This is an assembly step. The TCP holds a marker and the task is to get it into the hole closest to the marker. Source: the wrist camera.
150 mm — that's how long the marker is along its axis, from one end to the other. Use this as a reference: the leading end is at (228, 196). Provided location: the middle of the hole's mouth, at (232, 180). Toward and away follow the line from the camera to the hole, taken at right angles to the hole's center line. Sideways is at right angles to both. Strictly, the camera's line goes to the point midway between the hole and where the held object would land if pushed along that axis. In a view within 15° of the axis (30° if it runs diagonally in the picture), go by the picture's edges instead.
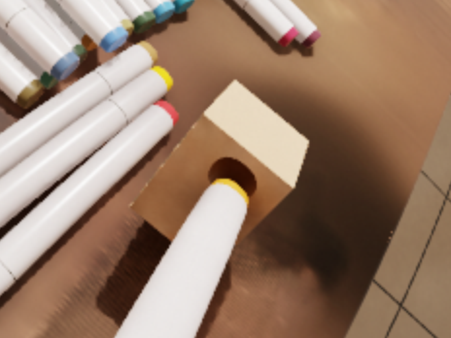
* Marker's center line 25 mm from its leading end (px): (208, 234)
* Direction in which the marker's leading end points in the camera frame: [0.21, -0.35, 0.91]
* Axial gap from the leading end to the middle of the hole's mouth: 0.7 mm
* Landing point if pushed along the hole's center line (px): (228, 195)

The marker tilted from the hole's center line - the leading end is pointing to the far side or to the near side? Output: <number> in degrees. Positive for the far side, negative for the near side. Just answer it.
-1

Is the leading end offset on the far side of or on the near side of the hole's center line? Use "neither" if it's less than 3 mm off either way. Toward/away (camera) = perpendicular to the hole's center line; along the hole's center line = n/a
Far side

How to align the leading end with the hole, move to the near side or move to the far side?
Near side
